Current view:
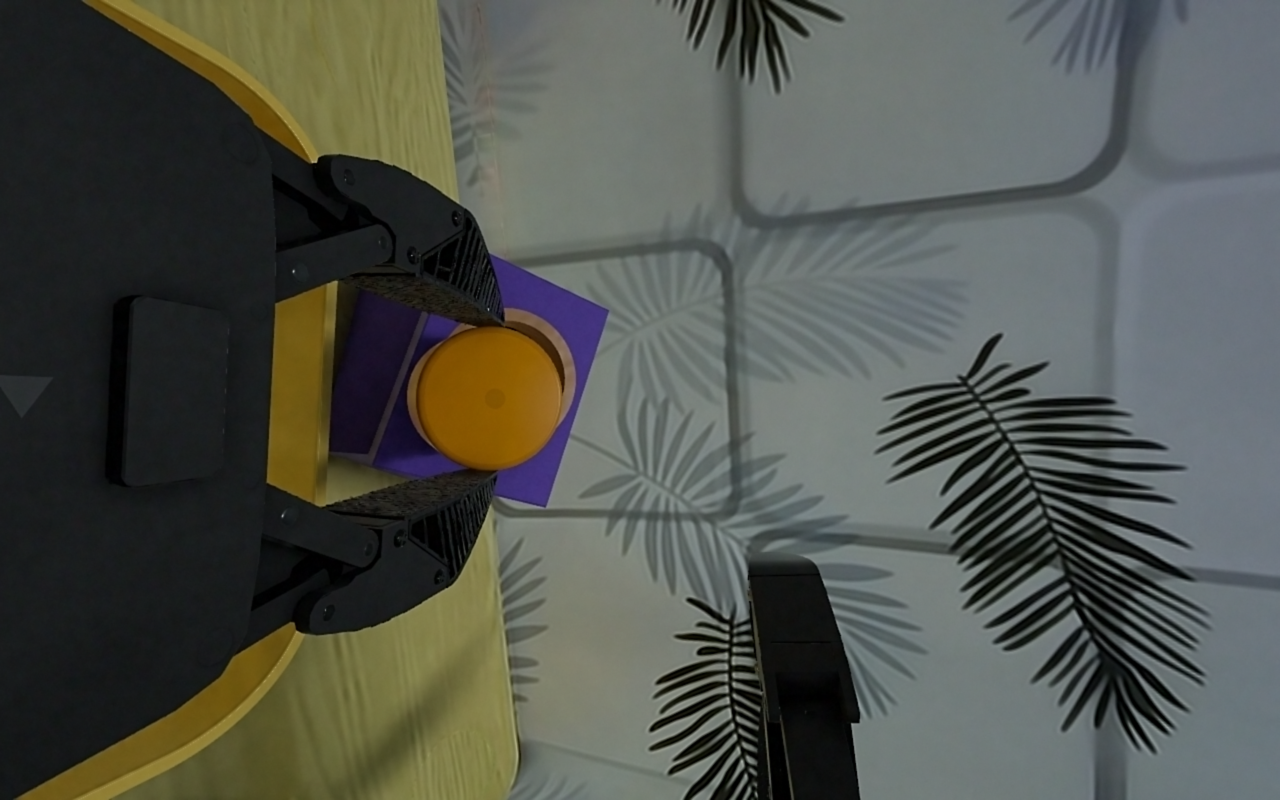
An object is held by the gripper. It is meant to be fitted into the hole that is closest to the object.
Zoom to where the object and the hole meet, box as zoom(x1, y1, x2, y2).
zoom(230, 210, 570, 550)
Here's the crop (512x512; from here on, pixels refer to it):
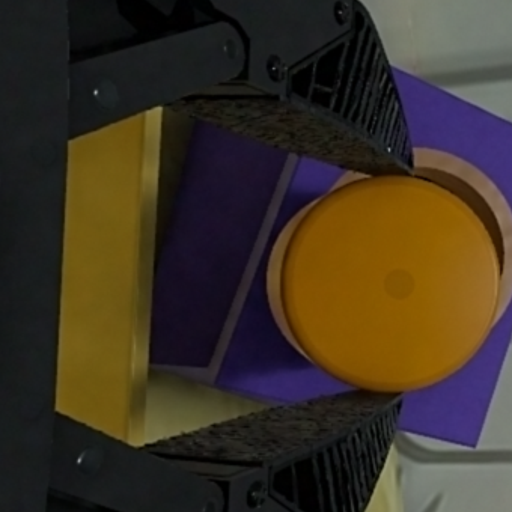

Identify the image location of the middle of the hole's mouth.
[422, 253]

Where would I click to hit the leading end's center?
[368, 281]

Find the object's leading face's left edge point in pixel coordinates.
[266, 282]

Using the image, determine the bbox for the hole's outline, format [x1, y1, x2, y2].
[331, 167, 504, 340]

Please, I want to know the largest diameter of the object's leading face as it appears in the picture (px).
192 px

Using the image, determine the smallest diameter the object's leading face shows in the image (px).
185 px

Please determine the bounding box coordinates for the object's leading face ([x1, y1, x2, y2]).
[266, 188, 458, 373]

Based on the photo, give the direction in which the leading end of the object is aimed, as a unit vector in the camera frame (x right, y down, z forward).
[-0.50, -0.02, 0.87]

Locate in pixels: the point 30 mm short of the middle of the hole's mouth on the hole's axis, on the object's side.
[451, 252]

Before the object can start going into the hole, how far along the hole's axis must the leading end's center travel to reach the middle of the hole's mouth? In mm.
19.5 mm

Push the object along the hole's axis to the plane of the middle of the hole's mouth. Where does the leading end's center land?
[354, 280]

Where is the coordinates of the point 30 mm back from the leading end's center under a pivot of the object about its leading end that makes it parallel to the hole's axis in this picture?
[393, 283]

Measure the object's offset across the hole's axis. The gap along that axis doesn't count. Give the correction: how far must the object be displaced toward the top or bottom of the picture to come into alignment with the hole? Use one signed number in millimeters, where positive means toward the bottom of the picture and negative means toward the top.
-8.5 mm

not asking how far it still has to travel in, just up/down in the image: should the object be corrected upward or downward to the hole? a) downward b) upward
b

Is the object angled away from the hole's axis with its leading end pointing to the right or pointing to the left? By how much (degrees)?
right, 0.1°
